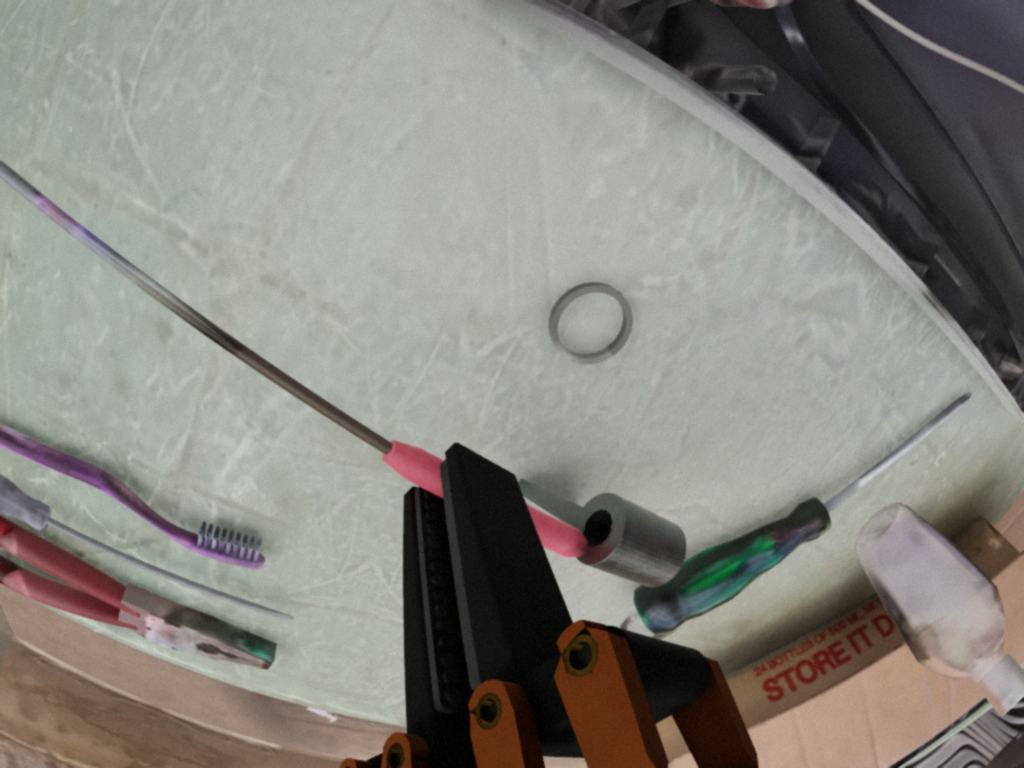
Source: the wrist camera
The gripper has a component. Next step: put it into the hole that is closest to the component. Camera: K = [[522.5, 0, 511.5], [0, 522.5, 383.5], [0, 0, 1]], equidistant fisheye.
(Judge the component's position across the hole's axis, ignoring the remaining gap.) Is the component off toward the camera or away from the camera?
away from the camera
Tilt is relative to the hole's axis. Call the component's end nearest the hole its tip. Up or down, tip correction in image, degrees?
Up 4°
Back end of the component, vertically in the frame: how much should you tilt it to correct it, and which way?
4°, down
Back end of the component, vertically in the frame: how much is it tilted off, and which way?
4°, up
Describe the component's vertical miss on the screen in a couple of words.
Too far down
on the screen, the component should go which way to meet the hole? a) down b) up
b
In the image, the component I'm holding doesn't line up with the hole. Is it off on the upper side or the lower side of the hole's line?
lower
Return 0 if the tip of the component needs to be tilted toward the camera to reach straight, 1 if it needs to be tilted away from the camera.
0
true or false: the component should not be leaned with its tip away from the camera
true
